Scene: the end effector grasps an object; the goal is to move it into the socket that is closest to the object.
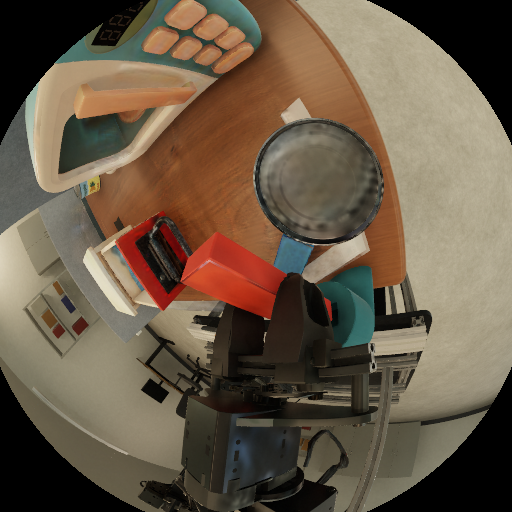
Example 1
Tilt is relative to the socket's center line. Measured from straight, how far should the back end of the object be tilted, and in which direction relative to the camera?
5°, away from the camera
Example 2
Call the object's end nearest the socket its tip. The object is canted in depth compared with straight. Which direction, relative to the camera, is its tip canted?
Away from the camera
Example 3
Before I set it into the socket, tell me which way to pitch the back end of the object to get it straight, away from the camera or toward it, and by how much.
Away from the camera by 5°
